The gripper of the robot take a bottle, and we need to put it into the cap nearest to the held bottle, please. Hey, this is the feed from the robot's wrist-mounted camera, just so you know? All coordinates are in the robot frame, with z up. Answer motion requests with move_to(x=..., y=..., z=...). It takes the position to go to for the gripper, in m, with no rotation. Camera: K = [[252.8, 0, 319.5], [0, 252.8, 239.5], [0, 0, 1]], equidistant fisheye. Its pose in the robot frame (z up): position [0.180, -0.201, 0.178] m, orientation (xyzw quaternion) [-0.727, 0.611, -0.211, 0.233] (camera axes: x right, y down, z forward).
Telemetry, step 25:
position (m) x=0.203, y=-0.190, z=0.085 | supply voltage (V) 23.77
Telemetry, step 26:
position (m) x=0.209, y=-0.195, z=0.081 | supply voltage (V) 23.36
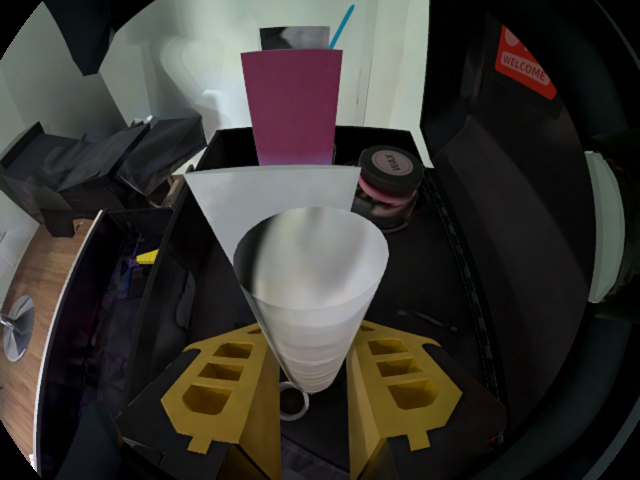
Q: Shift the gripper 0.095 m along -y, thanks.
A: move_to(x=0.209, y=-0.290, z=0.081)
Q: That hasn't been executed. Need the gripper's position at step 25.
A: x=0.203, y=-0.190, z=0.085
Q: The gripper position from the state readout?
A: x=0.209, y=-0.195, z=0.081
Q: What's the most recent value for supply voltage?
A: 23.36 V
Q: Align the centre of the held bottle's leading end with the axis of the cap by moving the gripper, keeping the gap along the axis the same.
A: move_to(x=0.194, y=-0.184, z=0.081)
